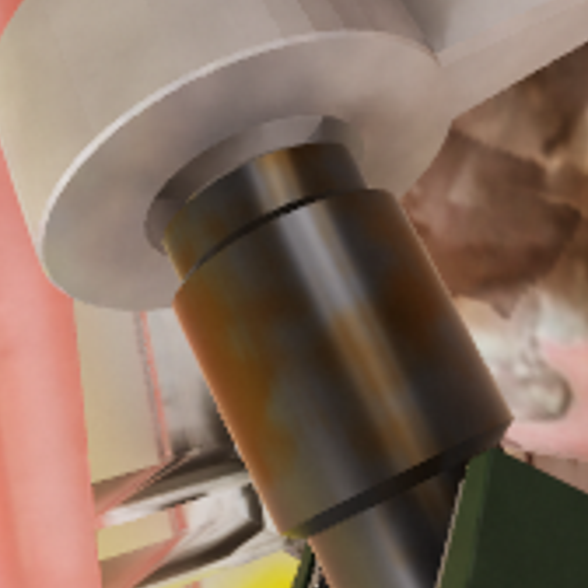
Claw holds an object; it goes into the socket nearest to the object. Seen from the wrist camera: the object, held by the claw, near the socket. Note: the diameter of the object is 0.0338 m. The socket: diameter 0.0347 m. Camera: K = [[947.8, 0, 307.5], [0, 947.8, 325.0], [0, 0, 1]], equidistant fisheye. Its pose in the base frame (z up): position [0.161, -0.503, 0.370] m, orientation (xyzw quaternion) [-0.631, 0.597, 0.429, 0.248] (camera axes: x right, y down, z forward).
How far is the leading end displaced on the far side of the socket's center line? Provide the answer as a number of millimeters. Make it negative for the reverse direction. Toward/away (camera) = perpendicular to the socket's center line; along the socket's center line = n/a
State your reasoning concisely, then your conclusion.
Leading end at (253, 189), socket at (256, 192)
Gap along the axis ≈ 2.8 mm
Pushed straight in, it lands at (245, 173)
Its miss has a component of 21.9 px nearer to the camera
Scale that way ≈ 3.34 px/mm
Offset = 21.9 / 3.34 = 6.6 mm
=> -6.6
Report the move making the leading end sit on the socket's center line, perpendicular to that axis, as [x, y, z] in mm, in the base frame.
[-3.4, 4.1, -3.8]
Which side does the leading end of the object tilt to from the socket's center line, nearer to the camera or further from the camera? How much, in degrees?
Nearer, 7°
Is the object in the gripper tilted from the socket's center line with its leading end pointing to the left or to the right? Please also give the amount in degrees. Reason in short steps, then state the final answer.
Leading end at (253, 189)
50 mm back along its center line: (418, 519)
If it were straight, that would be at (411, 520)
The difference has a component of 6.5 px to the right
At about 7.97 px/mm, that's 6.5 / 7.97 = 0.8 mm
Its back end leans asin(0.8 / 50) = 1° that way, so its leading end points to the left
=> Left, 1°
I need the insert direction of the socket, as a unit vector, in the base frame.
[0.77, 0.63, 0.00]
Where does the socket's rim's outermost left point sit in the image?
(150, 244)
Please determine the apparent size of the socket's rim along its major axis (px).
237 px
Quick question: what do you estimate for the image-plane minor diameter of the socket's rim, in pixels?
112 px
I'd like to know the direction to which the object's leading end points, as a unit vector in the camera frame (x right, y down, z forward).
[-0.44, -0.88, 0.21]
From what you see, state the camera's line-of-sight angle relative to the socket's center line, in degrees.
62°
